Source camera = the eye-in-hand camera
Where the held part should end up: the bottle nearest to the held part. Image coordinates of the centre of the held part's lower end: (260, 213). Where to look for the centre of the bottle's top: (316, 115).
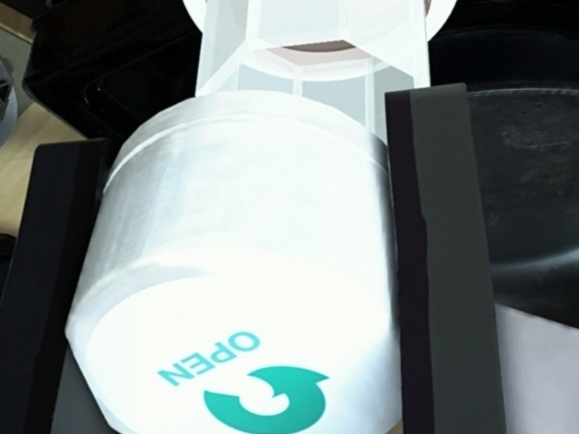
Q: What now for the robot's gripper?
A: Swing the held part's tail end 14° away from the camera, pivoting on its leading end. Move the held part 5 mm right and 5 mm toward the camera. Then guide it straight on.
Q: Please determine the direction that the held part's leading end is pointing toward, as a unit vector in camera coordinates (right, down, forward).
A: [0.05, -0.67, 0.74]
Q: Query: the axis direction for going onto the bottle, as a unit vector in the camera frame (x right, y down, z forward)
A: [0.04, -0.83, 0.55]
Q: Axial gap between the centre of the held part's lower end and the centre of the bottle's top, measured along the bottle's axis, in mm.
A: 9 mm
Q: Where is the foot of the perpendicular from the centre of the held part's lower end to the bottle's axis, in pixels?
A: (314, 188)
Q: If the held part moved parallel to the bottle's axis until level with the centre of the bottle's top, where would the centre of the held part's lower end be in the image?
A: (265, 141)
